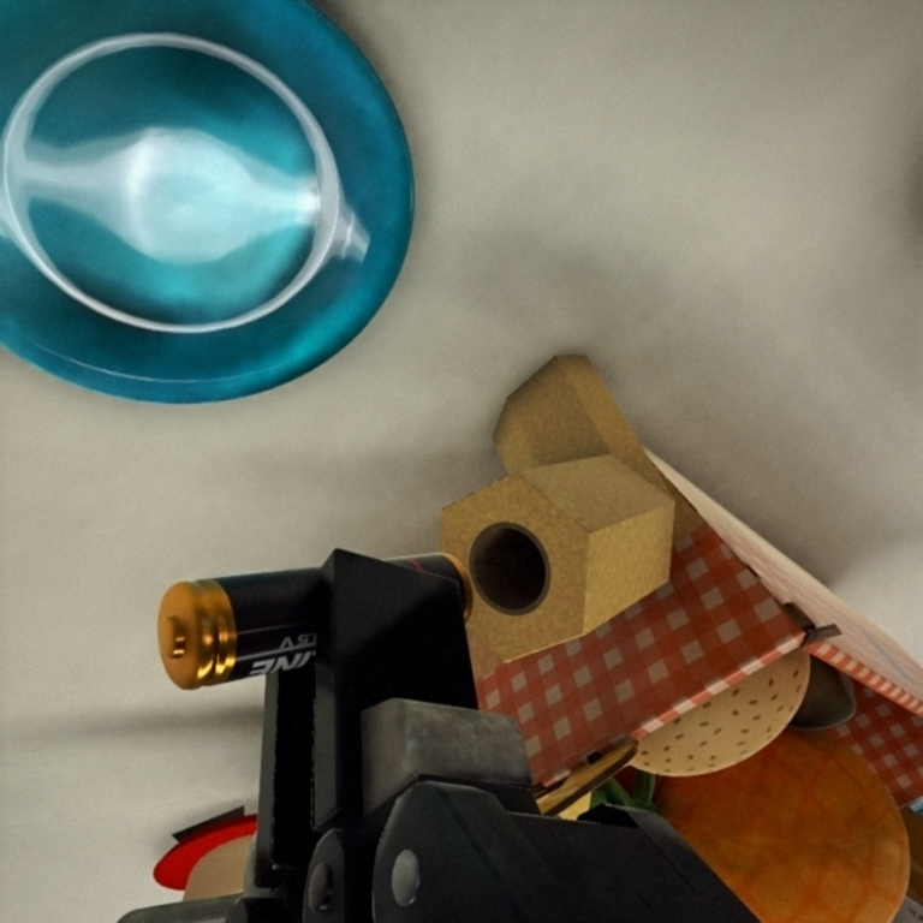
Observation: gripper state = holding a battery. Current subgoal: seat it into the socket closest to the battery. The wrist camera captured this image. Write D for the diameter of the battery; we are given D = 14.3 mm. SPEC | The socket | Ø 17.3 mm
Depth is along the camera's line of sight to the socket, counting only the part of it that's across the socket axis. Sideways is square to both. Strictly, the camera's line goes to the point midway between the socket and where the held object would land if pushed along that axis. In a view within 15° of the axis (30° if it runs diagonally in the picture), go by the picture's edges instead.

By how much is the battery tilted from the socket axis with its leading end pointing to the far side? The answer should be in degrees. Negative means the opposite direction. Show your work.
Leading end at (447, 592)
50 mm back along its center line: (167, 639)
If it were straight, that would be at (218, 682)
The difference has a component of 45.3 px to the far side
At about 5.01 px/mm, that's 45.3 / 5.01 = 9.0 mm
Its back end leans asin(9.0 / 50) = 10° that way, so its leading end points to the near side
Answer: -10
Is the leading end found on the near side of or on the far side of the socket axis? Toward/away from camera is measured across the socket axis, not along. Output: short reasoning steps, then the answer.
Leading end at (447, 592), socket at (508, 568)
Gap along the axis ≈ 28.2 mm
Pushed straight in, it lands at (523, 563)
Its miss has a component of 16.0 px to the near side
Scale that way ≈ 4.13 px/mm
Offset = 16.0 / 4.13 = 3.9 mm
Answer: Near side
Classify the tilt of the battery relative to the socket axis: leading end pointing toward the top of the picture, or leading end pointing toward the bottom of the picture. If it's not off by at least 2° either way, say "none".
Down
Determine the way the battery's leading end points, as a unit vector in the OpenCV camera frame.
[0.72, 0.00, 0.70]
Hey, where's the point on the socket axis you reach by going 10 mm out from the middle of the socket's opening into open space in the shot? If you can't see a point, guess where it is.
(484, 578)
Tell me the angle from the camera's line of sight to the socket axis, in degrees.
32
